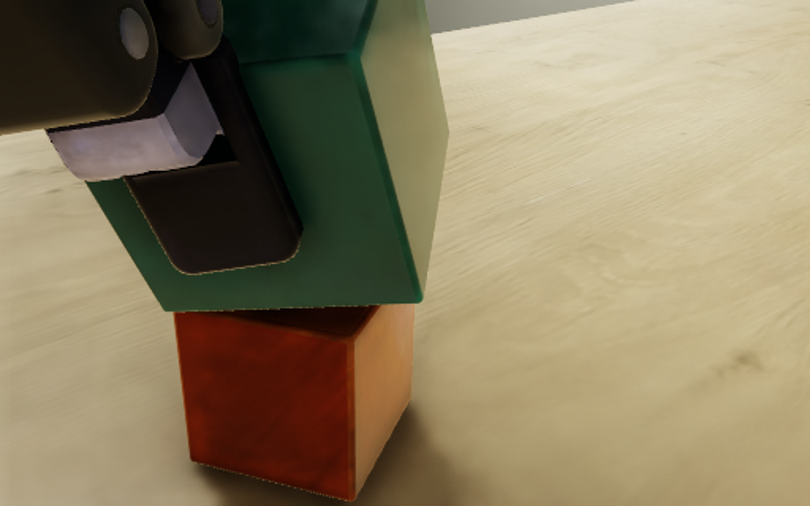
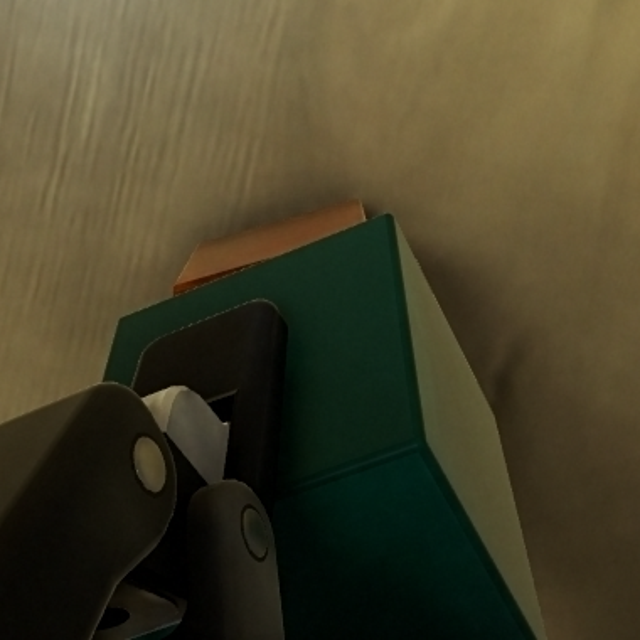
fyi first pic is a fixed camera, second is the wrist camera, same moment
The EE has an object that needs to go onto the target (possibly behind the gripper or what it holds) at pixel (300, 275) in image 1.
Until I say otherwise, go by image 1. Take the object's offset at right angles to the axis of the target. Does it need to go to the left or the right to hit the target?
left
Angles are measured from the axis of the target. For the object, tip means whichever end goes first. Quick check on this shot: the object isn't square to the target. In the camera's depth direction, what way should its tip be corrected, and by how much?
Toward the camera, 17°
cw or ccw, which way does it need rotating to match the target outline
cw
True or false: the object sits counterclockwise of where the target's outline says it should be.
True.
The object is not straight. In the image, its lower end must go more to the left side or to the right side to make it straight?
left
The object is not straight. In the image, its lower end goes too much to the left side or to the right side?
right
